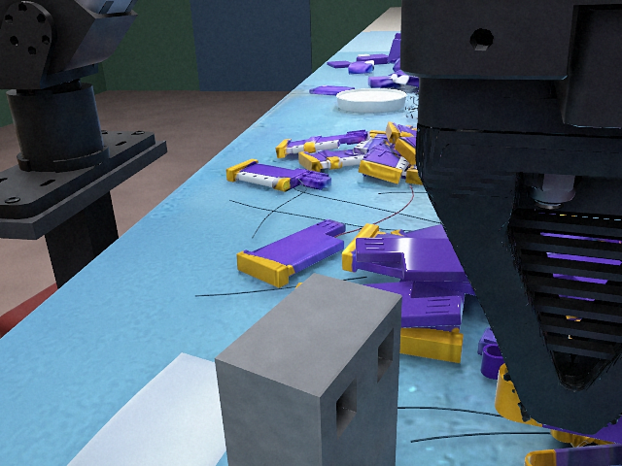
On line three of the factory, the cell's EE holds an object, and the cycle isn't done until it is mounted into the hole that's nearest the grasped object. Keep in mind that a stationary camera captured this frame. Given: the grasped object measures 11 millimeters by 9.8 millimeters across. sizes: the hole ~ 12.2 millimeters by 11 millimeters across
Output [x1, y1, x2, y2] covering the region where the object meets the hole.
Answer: [280, 190, 530, 440]
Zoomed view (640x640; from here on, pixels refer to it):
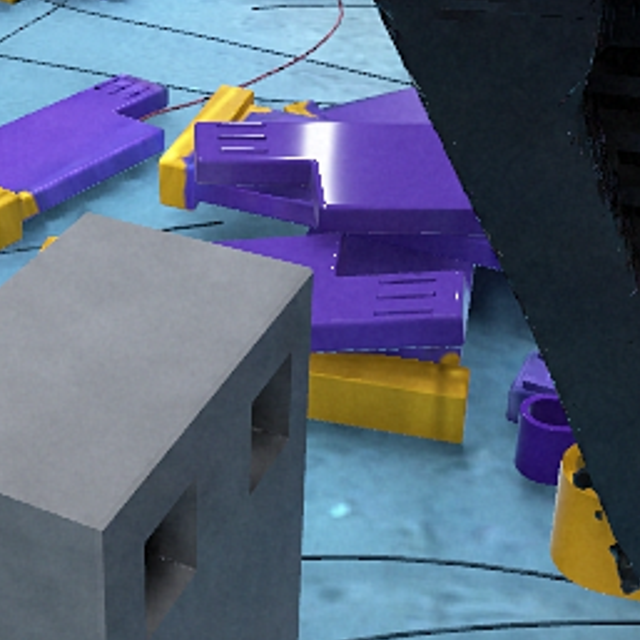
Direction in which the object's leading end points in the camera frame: [-0.94, -0.11, 0.32]
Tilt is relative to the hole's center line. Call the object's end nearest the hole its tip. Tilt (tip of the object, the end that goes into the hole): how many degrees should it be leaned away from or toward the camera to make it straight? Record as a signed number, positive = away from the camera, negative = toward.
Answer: 8°
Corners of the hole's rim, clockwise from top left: (292, 350), (289, 439), (249, 495), (251, 403)
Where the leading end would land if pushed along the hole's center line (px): (260, 414)
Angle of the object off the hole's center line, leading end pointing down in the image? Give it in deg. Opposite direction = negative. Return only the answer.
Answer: +6
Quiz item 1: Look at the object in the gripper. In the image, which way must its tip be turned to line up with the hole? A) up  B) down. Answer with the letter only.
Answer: A
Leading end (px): (554, 505)
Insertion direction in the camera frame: [-0.86, -0.18, 0.47]
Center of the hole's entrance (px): (271, 422)
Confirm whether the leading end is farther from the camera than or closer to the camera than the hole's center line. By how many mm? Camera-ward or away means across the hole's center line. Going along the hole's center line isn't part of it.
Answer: 4 mm closer
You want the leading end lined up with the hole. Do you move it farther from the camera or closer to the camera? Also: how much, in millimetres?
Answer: 4 mm farther
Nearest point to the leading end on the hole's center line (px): (558, 511)
